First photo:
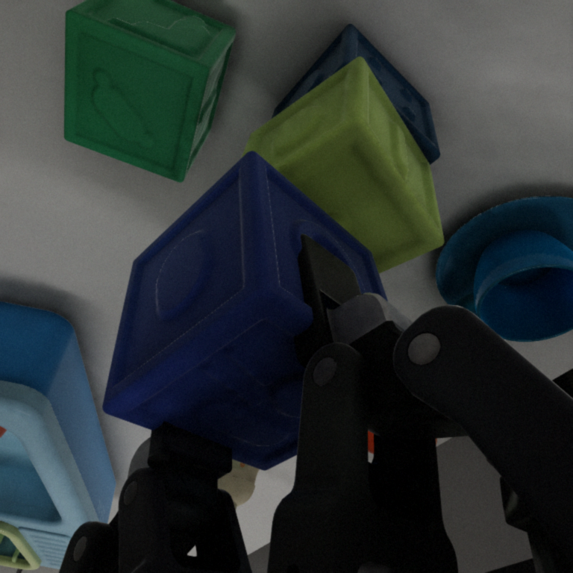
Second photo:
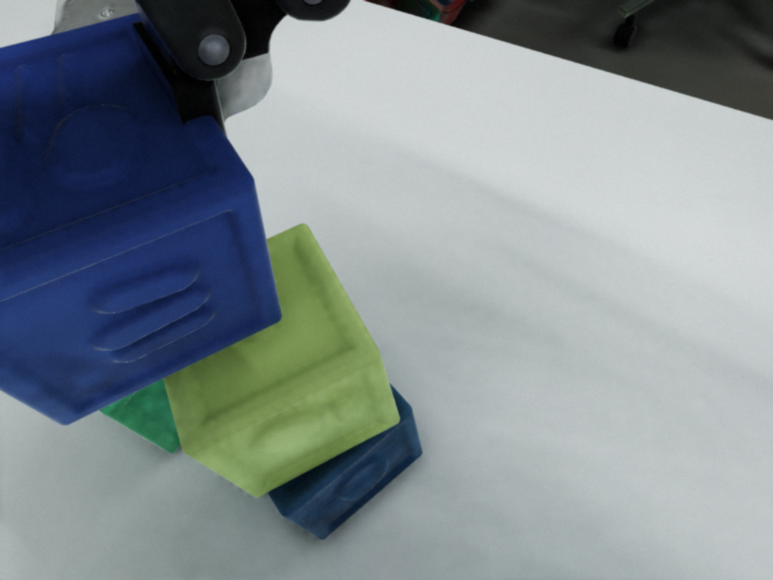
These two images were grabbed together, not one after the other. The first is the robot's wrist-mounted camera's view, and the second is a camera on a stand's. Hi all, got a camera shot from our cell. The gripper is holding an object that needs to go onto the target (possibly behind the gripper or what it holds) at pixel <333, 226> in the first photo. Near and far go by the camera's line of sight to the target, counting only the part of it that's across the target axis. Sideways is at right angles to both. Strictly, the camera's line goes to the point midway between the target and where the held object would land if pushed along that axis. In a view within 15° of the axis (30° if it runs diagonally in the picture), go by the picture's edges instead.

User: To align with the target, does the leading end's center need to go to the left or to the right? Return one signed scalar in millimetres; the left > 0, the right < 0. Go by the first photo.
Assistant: -23.5

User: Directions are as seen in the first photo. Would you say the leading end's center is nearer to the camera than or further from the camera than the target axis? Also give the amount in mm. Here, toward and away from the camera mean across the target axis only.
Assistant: further, 5.2 mm

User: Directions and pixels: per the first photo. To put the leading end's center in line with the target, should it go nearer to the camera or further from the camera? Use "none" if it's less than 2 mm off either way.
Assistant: nearer

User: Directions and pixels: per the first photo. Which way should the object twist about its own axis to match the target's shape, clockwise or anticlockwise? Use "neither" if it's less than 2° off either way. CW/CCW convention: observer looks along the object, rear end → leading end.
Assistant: clockwise

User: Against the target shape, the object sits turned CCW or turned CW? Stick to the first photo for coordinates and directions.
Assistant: CCW

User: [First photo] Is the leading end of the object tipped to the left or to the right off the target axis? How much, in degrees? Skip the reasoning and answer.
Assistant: left, 12°

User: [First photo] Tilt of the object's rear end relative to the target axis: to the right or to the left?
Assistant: right

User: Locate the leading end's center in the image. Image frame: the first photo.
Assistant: (254, 255)

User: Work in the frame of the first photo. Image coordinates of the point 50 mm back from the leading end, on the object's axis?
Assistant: (260, 392)

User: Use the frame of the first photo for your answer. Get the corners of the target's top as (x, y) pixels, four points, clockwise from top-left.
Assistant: (220, 207), (359, 116), (446, 246), (314, 304)

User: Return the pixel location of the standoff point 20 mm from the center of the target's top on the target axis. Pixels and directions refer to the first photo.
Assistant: (330, 266)

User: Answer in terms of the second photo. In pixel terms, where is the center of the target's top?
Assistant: (251, 321)

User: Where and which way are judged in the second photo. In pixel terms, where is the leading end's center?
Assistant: (142, 288)

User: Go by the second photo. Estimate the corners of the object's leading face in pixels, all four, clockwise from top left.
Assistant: (4, 256), (203, 181), (284, 321), (61, 432)

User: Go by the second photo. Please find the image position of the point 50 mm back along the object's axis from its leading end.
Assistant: (44, 143)

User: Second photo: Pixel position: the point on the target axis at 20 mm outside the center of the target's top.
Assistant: (223, 280)

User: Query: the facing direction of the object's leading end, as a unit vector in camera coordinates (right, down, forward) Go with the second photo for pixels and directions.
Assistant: [-0.07, 0.50, 0.86]

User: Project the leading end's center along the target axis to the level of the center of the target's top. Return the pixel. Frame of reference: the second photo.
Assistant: (170, 318)

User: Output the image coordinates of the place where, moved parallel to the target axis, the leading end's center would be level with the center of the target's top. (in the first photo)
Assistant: (262, 226)

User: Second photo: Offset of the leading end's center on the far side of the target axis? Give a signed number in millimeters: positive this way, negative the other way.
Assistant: 18.0
